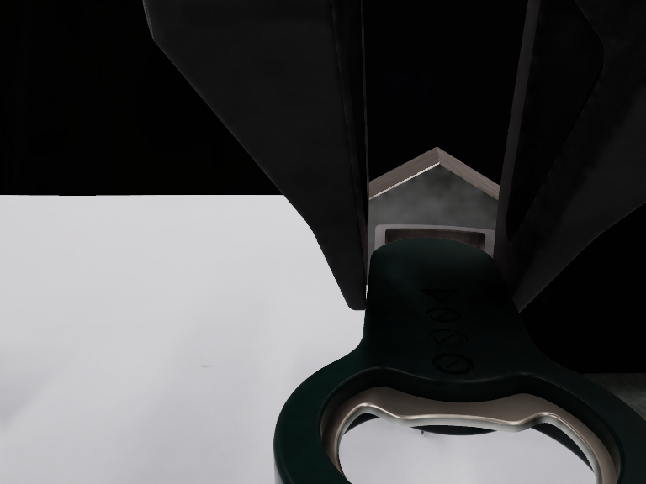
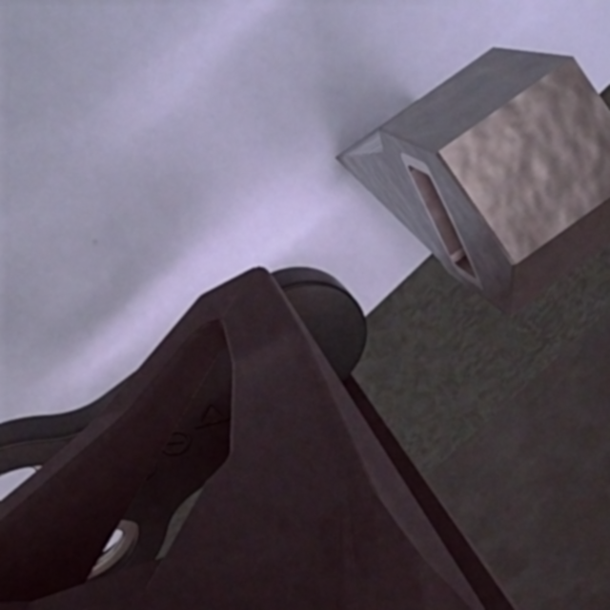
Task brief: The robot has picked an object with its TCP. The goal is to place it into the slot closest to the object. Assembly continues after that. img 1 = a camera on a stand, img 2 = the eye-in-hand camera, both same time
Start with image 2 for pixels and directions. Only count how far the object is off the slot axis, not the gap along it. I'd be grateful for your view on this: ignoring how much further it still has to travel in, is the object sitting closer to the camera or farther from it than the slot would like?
closer
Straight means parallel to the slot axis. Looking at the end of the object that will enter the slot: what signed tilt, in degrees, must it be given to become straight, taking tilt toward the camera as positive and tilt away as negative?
-3°
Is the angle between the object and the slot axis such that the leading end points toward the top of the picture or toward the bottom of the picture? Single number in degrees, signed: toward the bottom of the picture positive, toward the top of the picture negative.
-1
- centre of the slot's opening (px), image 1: (434, 246)
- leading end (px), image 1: (428, 254)
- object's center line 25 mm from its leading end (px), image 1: (434, 298)
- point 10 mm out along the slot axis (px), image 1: (435, 258)
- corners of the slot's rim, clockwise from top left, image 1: (385, 226), (486, 231), (483, 266), (384, 261)
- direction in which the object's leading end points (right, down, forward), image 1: [0.11, -0.32, 0.94]
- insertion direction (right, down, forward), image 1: [0.15, -0.29, 0.95]
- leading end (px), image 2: (351, 295)
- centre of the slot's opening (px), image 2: (443, 223)
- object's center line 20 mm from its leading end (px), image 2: (266, 357)
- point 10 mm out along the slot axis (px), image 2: (402, 252)
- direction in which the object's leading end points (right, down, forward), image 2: [0.81, -0.59, -0.03]
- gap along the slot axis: 24 mm
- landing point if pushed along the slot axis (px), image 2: (453, 223)
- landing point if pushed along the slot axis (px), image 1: (427, 227)
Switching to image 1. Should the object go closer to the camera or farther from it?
Farther
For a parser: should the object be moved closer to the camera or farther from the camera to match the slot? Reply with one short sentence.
It should be moved farther from the camera.
